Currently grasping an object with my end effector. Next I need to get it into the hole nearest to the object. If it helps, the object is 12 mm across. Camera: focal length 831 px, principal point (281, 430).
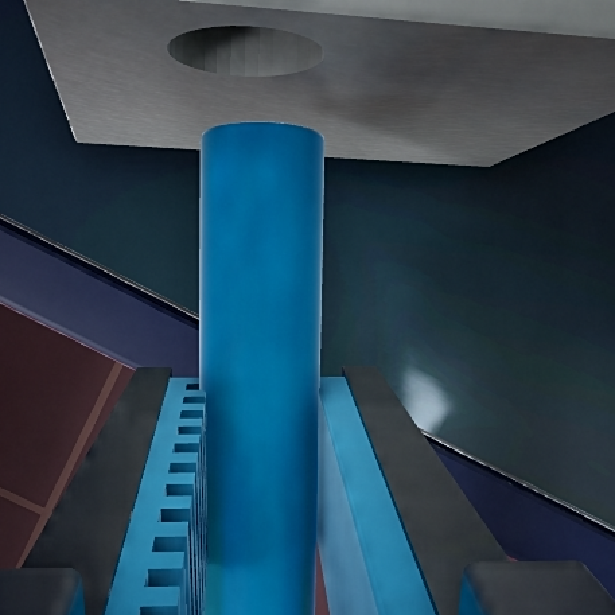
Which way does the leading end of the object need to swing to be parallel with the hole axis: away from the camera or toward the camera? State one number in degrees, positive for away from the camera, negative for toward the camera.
0
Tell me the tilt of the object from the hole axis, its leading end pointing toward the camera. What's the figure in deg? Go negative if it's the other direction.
0
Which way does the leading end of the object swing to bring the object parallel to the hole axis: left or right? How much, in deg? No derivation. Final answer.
Right, 1°
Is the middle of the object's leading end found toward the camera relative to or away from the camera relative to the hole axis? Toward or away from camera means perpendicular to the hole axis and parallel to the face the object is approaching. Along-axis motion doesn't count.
Away
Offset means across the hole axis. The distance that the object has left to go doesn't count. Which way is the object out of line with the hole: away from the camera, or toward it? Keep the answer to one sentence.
It is out of line away from the camera.
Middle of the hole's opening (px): (246, 53)
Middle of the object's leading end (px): (262, 135)
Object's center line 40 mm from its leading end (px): (257, 540)
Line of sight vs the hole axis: 73°
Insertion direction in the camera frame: [0.02, -0.99, -0.13]
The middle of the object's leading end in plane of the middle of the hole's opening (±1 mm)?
No
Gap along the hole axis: 6.6 mm
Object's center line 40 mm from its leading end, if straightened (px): (254, 539)
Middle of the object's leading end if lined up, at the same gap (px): (244, 128)
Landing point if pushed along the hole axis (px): (264, 64)
